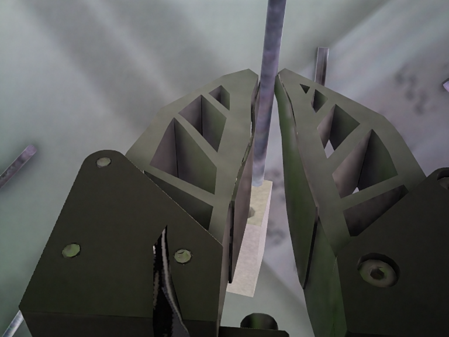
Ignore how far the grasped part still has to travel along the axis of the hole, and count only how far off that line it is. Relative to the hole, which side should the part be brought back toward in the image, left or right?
Left
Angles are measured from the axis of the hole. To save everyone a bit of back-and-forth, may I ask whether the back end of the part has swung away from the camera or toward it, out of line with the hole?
Toward
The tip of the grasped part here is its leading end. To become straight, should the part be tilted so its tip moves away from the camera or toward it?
It should be tilted so its tip moves toward the camera.
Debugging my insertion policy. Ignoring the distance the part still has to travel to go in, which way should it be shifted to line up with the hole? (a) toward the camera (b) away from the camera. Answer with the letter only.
b
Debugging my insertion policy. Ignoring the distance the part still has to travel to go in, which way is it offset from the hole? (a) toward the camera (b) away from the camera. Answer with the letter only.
a
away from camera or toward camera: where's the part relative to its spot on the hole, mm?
toward camera, 3 mm
